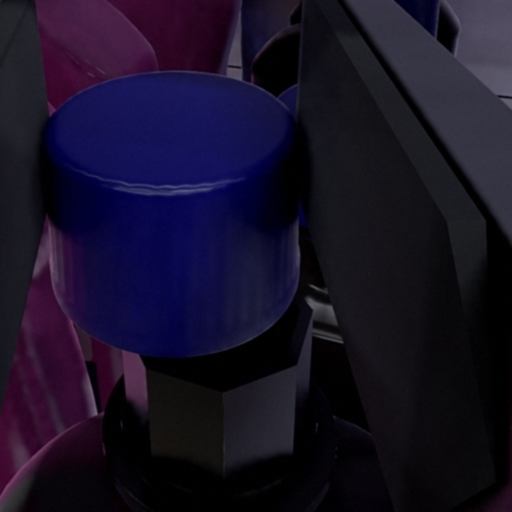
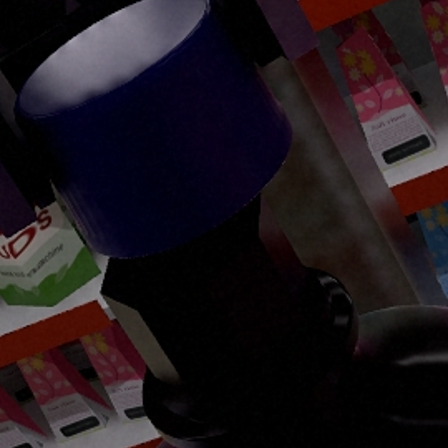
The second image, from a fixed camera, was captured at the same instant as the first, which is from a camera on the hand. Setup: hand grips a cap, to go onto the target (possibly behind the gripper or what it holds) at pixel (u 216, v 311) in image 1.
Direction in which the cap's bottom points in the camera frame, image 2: [0.46, 0.82, 0.34]
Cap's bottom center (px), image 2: [187, 178]
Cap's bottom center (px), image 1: [174, 262]
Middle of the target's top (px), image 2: [181, 243]
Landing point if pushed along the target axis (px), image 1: [176, 311]
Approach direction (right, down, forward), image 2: [0.46, 0.82, 0.35]
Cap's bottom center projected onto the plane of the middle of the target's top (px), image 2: [214, 223]
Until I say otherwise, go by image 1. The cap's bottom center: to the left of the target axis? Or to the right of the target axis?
Left
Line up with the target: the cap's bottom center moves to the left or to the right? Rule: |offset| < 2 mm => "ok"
Right
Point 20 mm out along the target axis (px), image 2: [101, 114]
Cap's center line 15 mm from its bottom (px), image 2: [127, 78]
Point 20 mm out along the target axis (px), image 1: [214, 167]
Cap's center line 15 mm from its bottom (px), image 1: [170, 151]
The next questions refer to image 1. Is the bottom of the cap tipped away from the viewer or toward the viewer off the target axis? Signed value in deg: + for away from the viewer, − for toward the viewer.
1
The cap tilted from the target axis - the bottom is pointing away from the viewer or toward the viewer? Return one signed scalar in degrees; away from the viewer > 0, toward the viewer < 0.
1
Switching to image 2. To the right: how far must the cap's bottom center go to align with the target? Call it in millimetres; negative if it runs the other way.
-4.8
